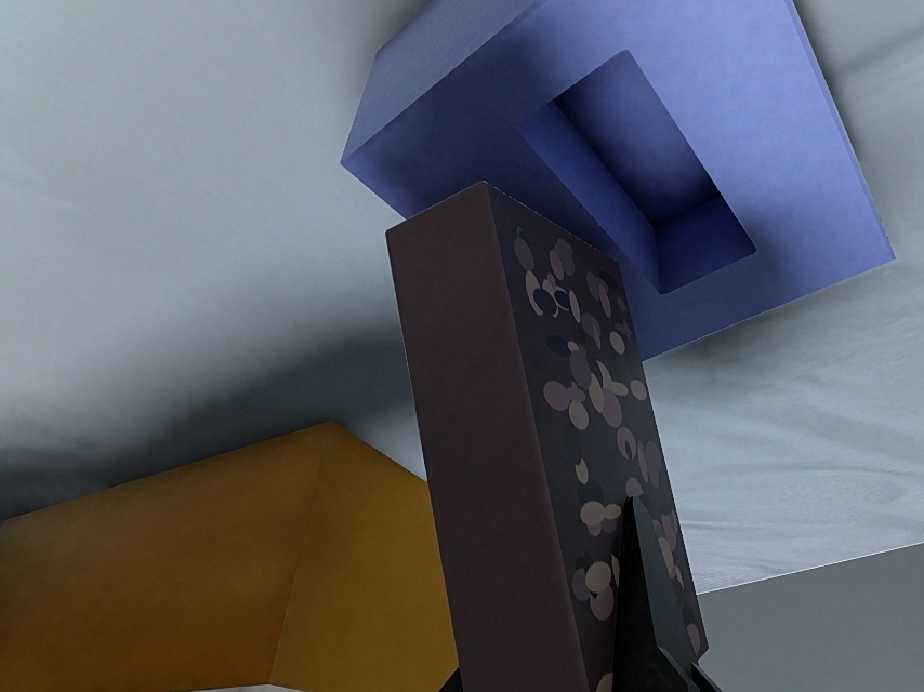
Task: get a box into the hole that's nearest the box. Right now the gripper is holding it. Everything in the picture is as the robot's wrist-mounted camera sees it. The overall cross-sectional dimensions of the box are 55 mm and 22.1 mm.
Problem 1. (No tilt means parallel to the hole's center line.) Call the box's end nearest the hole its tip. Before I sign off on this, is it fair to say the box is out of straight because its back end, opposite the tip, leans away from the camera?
Yes
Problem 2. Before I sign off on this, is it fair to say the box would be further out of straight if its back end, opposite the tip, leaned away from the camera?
Yes
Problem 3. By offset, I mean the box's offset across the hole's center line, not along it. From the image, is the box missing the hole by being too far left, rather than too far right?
Yes
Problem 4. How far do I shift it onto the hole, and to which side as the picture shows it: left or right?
27 mm to the right
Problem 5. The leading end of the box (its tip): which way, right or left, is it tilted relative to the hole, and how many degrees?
Left, 11.7°
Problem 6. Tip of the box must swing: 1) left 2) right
2
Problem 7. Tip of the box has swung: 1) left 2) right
1
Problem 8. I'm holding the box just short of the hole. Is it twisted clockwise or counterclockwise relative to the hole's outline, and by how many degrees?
Clockwise, 5.4 degrees.
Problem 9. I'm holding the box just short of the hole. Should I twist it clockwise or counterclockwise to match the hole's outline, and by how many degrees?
Counterclockwise, 5.4 degrees.
